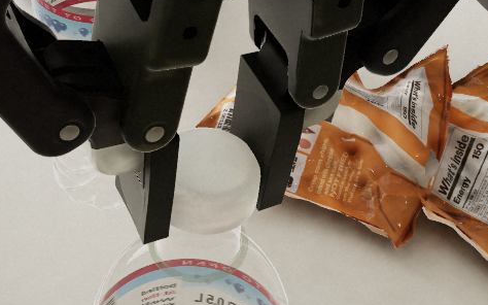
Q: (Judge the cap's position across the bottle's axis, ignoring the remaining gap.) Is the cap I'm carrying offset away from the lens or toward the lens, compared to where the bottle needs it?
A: It's offset away from the lens.
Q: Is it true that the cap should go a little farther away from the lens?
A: No
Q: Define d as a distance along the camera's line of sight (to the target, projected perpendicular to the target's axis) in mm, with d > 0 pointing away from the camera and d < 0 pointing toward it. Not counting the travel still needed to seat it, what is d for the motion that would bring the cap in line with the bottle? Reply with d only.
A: -2
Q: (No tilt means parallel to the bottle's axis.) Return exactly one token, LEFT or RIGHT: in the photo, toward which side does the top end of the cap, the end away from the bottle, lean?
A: RIGHT
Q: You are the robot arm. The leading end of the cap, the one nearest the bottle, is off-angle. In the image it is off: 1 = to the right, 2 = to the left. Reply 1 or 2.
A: 2
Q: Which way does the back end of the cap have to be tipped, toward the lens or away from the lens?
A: Away from the lens
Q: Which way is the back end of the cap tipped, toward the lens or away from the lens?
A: Toward the lens
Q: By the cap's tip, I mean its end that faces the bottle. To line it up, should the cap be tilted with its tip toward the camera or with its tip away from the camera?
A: Tilt it 3° with its tip toward the camera.
